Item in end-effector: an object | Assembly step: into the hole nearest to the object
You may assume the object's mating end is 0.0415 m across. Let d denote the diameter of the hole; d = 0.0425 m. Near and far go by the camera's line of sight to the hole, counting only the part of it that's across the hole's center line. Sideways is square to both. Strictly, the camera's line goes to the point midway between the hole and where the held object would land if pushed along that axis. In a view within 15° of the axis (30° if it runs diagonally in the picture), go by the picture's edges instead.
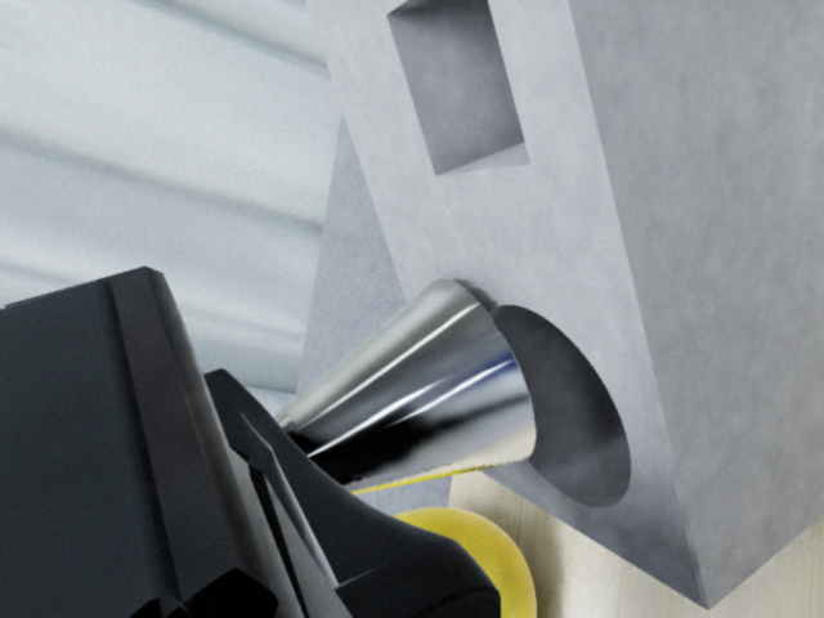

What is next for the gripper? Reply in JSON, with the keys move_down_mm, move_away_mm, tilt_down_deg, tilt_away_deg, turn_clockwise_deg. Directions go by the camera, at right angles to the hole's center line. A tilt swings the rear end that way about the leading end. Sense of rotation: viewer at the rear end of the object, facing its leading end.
{"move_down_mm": 13.0, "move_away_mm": -12.0, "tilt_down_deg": 2, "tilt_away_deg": -4, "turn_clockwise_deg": 0}
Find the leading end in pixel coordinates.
[476, 370]
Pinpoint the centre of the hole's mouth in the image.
[545, 406]
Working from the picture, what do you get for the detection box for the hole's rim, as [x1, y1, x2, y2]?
[478, 305, 630, 507]
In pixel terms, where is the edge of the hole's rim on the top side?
[489, 311]
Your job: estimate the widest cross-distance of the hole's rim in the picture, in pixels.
229 px
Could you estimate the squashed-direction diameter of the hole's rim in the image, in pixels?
107 px
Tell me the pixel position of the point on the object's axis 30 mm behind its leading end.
[347, 432]
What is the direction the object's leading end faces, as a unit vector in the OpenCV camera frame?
[0.87, -0.38, 0.31]
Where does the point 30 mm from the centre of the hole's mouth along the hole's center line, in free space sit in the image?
[414, 483]
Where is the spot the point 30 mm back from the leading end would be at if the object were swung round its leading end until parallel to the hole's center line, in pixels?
[351, 436]
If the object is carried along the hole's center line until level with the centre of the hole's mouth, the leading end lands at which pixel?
[488, 363]
